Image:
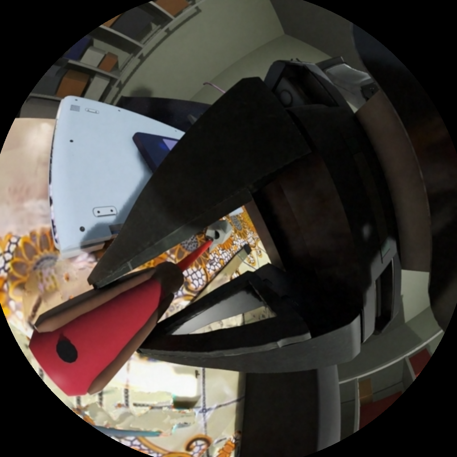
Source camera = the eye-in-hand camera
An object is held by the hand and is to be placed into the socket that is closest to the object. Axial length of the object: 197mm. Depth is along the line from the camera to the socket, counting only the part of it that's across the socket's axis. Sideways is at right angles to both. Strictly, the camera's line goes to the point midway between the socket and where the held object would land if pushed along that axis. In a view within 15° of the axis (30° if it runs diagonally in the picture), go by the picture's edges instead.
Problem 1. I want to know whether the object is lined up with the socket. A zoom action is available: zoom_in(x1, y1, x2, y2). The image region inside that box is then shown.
zoom_in(150, 180, 250, 280)
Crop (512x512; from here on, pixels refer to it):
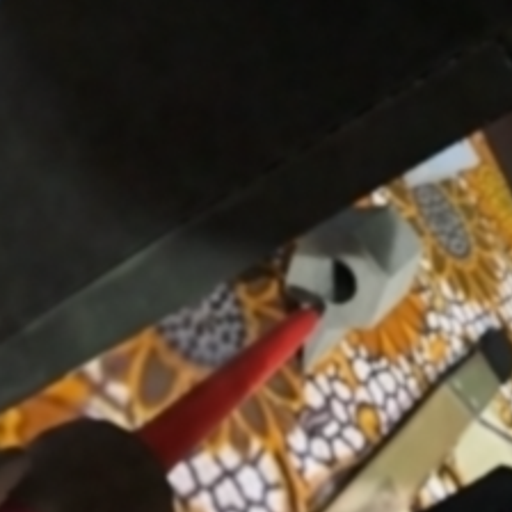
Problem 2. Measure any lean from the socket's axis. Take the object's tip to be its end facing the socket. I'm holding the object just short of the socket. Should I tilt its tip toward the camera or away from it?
Toward the camera.
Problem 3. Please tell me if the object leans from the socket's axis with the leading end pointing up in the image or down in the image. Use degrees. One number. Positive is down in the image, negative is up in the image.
1.1
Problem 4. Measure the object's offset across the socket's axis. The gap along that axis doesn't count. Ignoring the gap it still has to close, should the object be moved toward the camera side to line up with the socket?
Yes
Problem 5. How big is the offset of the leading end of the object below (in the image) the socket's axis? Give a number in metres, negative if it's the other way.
0.0026
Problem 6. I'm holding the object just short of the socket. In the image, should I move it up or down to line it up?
up
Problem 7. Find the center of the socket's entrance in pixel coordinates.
(335, 282)
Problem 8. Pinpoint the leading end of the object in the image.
(324, 305)
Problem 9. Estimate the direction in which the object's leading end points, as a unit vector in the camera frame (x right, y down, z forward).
[0.17, -0.13, 0.98]
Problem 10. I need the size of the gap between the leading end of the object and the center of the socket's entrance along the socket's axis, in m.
0.0015
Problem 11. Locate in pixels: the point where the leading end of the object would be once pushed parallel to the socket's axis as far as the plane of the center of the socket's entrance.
(326, 302)
